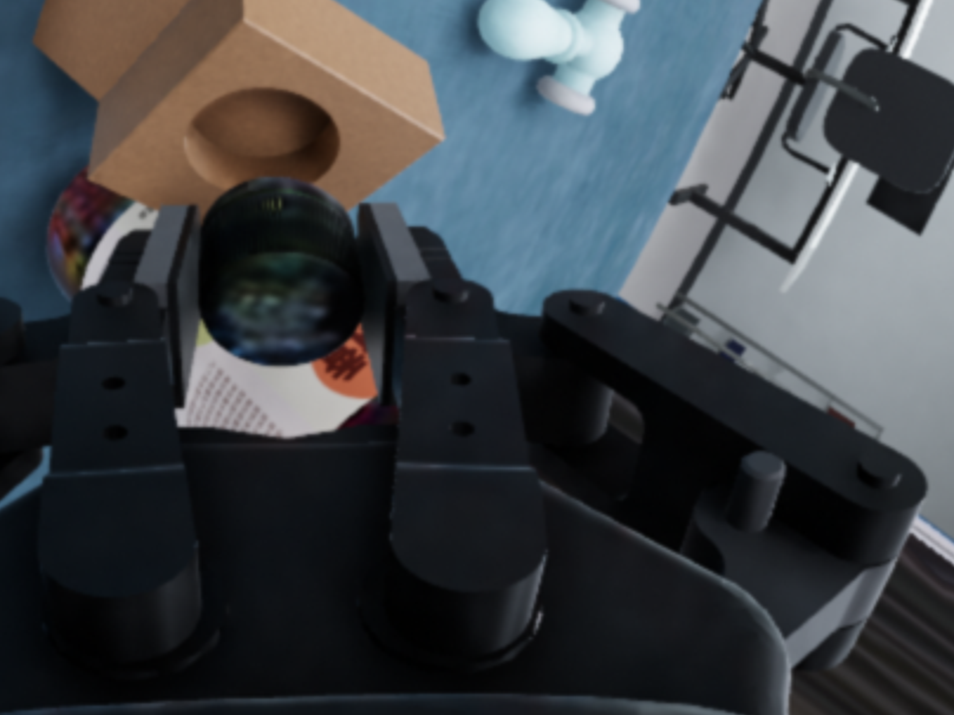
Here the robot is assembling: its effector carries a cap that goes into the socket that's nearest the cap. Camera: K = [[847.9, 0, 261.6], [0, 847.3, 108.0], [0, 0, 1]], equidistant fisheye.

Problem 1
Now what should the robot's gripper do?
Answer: Swing the cap's back end 12 deg further from the camera, pivoting on its leading end. Shift the cap 2 mm to the left and 4 mm further from the camera. Then push it straight in.
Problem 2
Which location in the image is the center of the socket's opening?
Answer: [262, 145]
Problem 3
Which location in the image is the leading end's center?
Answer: [277, 237]
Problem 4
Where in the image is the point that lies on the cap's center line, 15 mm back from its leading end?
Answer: [280, 293]
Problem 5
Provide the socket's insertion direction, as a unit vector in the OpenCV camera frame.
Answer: [-0.02, -0.71, 0.71]
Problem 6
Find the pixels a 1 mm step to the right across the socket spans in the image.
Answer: 4.7
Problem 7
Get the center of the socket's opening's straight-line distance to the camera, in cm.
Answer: 18.2 cm
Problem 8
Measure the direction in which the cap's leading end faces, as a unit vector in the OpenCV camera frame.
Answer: [-0.03, -0.55, 0.83]
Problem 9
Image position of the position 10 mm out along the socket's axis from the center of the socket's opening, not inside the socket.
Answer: [263, 181]
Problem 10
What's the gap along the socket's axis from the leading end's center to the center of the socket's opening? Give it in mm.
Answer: 27 mm
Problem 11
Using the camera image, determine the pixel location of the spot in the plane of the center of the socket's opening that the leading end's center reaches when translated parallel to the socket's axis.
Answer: [273, 134]
